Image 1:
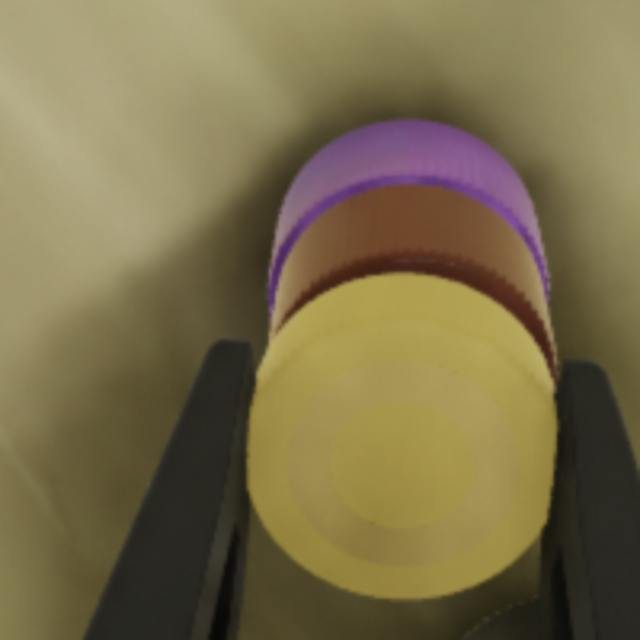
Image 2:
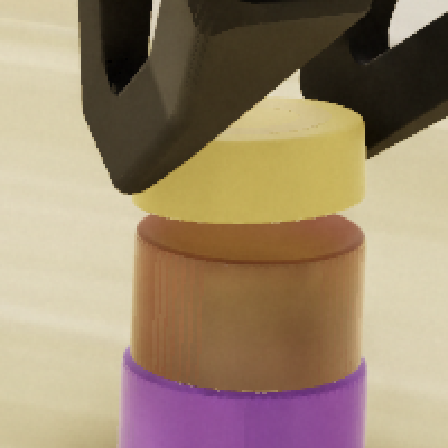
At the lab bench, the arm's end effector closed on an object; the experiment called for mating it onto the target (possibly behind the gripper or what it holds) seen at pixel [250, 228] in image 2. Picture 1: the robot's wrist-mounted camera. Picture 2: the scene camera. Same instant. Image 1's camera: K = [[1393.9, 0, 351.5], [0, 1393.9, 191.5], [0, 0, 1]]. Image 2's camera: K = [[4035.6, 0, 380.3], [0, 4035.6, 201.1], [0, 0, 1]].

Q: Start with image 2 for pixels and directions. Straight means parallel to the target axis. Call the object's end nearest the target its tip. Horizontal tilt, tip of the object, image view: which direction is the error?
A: Right
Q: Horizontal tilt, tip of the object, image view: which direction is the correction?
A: Left
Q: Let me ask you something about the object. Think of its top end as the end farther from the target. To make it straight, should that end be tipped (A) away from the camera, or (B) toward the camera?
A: B
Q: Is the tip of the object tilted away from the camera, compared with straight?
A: No
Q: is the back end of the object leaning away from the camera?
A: yes
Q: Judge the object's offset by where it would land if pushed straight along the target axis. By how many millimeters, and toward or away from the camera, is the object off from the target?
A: 0.9 mm toward the camera.
